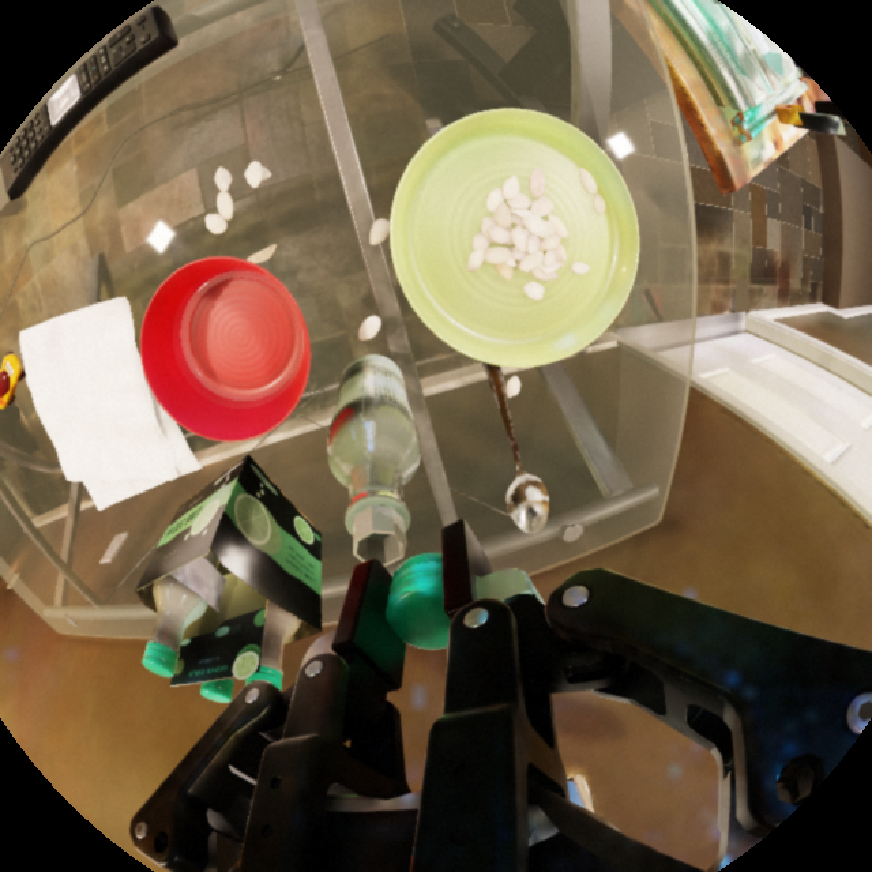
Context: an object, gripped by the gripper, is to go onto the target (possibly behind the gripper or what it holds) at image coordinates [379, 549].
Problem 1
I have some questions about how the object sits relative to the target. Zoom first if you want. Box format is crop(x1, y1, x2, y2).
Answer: crop(280, 440, 530, 690)
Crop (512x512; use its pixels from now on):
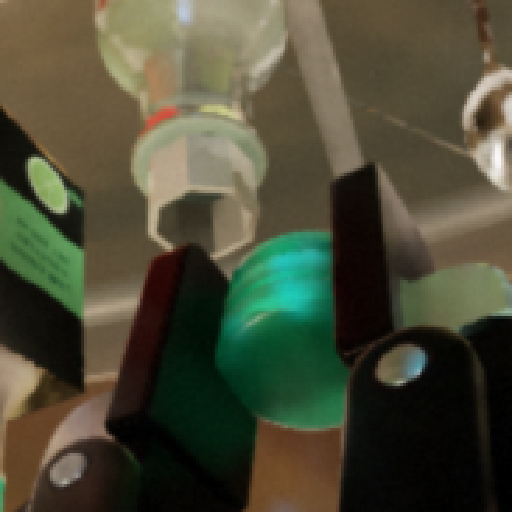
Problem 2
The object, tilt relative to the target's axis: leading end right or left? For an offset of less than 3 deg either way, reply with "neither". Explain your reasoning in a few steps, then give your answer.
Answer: Leading end at (311, 300)
10 mm back along its center line: (310, 341)
If it were straight, that would be at (323, 354)
The difference has a component of 11.4 px left
At about 7.1 px/mm, that's 11.4 / 7.1 = 1.6 mm
Its tail end leans asin(1.6 / 10) = 9° that way, so its leading end points right
Answer: right
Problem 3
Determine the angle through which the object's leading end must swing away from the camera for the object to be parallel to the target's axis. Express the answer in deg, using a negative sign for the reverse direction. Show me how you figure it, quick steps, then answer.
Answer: If it were straight, the object would be seen about 55° from end-on
It's seen about 36° from end-on
Its tail end leans 55 - 36 = 19° closer to the camera, so its leading end points farther from the camera
Answer: -19
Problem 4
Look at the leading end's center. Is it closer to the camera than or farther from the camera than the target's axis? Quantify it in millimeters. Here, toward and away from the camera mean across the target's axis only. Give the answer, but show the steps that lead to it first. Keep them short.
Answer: Leading end at (311, 300), target at (203, 224)
Gap along the axis ≈ 23.2 mm
Pushed straight on, it lands at (290, 193)
Its miss has a component of 19.5 px closer to the camera
Scale that way ≈ 3.86 px/mm
Offset = 19.5 / 3.86 = 5.1 mm
Answer: closer, 5.1 mm
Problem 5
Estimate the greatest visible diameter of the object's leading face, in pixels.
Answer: 169 px
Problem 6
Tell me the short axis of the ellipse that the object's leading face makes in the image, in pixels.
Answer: 132 px
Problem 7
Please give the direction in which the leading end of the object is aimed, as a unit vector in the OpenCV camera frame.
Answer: [0.01, -0.21, 0.98]
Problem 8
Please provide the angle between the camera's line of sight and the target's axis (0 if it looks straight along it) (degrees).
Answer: 48 deg
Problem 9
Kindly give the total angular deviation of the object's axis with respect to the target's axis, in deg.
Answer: 21 deg
